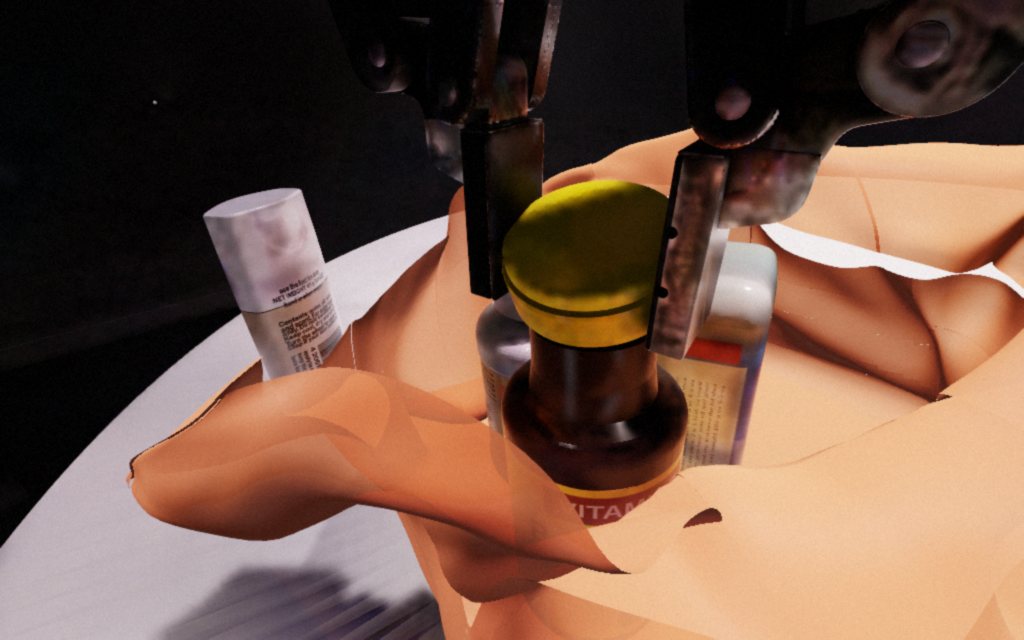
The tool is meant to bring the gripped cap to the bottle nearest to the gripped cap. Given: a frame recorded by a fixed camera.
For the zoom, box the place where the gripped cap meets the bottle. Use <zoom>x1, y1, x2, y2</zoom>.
<zoom>430, 120, 700, 390</zoom>
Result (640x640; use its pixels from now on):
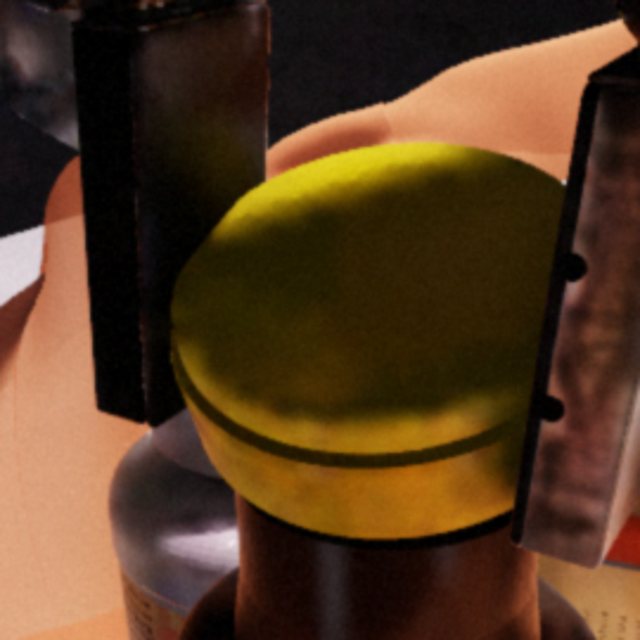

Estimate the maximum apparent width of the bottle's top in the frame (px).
313 px

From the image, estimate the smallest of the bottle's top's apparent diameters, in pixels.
150 px

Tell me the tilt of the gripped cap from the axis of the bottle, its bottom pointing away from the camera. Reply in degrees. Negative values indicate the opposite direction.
20

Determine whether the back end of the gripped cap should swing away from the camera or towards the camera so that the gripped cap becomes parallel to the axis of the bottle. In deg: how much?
away, 20 degrees

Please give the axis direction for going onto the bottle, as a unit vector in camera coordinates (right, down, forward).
[0.07, 0.87, 0.49]

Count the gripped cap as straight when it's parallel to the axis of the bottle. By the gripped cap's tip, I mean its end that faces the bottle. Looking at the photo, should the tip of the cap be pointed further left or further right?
It should be pointed further left.

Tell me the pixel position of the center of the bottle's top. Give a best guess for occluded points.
(386, 465)

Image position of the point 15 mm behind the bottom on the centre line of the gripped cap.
(379, 257)

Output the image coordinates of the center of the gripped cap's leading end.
(392, 377)

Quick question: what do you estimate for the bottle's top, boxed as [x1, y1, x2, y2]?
[234, 399, 546, 550]

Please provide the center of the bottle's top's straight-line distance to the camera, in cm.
11.3 cm

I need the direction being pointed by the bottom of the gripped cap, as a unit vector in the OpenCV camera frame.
[0.22, 0.64, 0.73]

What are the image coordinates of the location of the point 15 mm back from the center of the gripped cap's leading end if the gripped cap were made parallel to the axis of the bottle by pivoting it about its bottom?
(395, 228)

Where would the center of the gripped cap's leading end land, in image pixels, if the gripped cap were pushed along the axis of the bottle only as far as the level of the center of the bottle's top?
(391, 464)

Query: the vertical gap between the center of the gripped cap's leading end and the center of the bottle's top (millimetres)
9.9 mm

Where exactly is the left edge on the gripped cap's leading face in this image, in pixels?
(197, 389)
